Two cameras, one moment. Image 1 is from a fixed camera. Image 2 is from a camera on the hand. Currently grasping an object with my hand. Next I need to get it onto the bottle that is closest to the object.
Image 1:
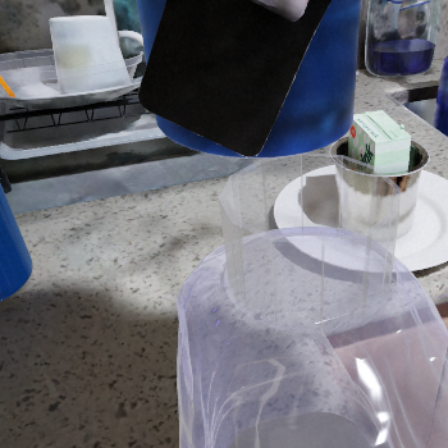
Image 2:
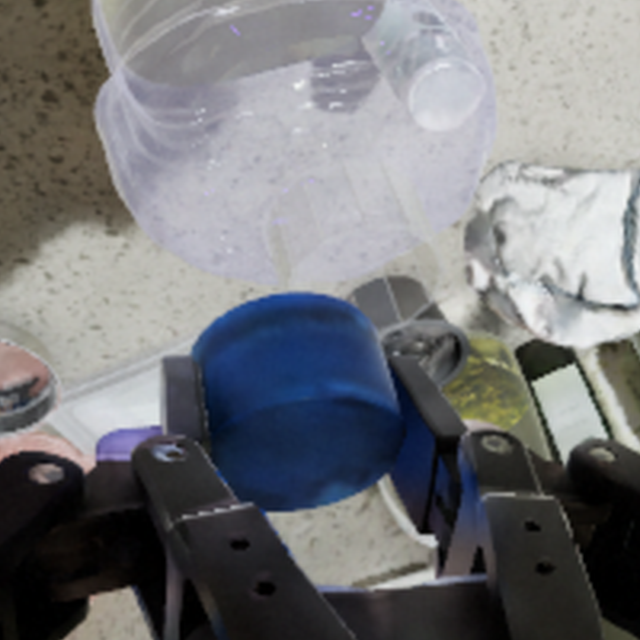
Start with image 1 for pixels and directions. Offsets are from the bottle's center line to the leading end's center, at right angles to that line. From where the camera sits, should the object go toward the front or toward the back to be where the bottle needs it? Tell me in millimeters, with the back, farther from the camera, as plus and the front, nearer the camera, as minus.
-19.3 mm
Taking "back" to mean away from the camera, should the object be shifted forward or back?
forward
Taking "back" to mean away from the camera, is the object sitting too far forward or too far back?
too far back
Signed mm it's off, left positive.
10.8 mm
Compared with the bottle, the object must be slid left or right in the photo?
Right
